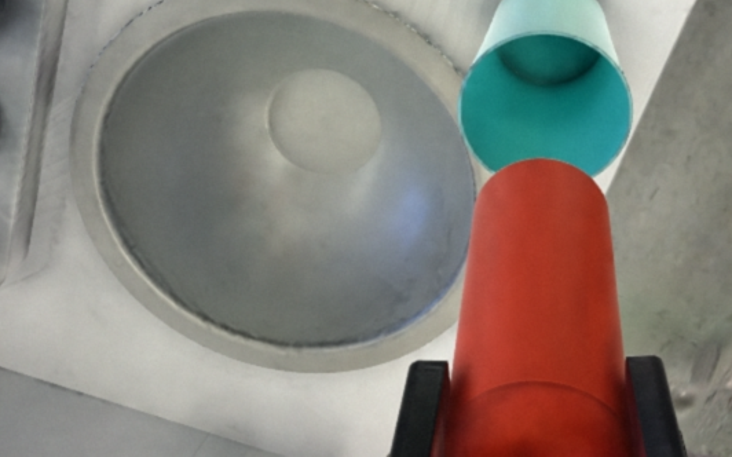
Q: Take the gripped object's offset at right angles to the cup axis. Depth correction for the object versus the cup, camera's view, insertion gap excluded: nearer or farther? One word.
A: nearer
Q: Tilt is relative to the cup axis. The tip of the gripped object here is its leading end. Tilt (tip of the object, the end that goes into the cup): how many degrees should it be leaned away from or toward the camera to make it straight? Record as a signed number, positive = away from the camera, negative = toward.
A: 2°
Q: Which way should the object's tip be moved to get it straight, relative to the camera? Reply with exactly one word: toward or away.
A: away
